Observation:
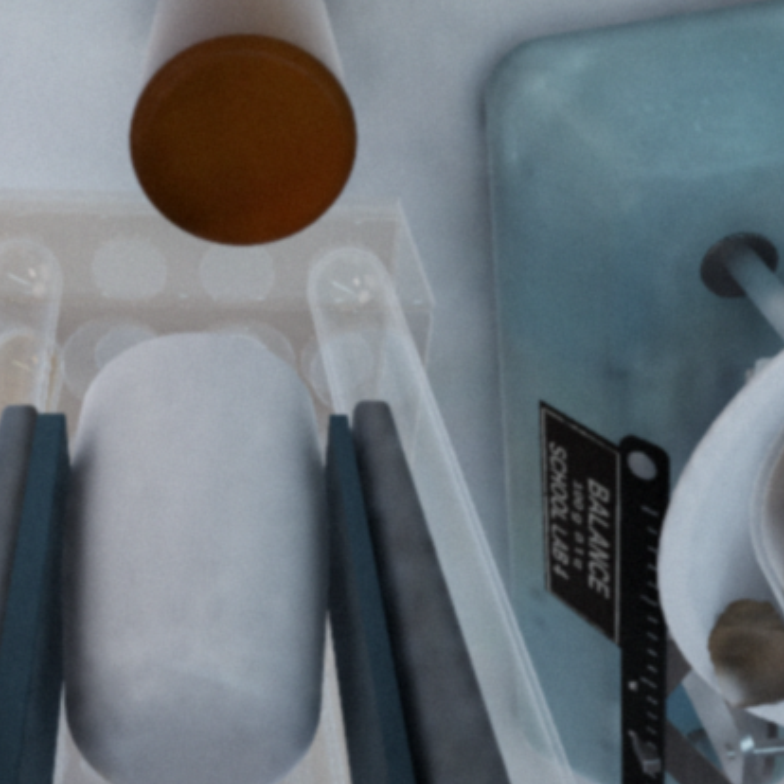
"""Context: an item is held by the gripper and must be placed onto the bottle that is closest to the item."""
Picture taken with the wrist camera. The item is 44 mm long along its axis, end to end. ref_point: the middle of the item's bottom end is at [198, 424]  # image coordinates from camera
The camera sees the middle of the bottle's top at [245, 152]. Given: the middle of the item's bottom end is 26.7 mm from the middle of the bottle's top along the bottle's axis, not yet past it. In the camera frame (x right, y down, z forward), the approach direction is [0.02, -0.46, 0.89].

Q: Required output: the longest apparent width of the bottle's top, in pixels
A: 219
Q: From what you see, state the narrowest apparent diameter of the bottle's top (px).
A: 200
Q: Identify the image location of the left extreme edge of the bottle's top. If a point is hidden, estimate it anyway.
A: [135, 154]
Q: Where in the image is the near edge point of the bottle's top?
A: [244, 46]
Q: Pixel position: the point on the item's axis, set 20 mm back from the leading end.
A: [195, 548]
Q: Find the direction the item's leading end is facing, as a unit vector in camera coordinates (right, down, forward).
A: [0.02, -0.53, 0.85]
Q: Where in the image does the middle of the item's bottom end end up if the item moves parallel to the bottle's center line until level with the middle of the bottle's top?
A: [200, 311]
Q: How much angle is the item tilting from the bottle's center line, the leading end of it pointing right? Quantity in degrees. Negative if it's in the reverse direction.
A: 0
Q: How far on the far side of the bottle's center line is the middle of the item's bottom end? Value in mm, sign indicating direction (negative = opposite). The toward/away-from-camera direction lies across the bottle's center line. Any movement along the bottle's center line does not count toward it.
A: 25.4
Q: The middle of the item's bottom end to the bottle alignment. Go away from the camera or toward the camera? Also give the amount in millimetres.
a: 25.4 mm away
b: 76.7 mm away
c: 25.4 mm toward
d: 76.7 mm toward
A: c
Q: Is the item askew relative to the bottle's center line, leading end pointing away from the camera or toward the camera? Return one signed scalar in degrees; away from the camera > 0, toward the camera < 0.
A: -4
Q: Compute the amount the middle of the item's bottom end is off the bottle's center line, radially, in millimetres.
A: 26.2
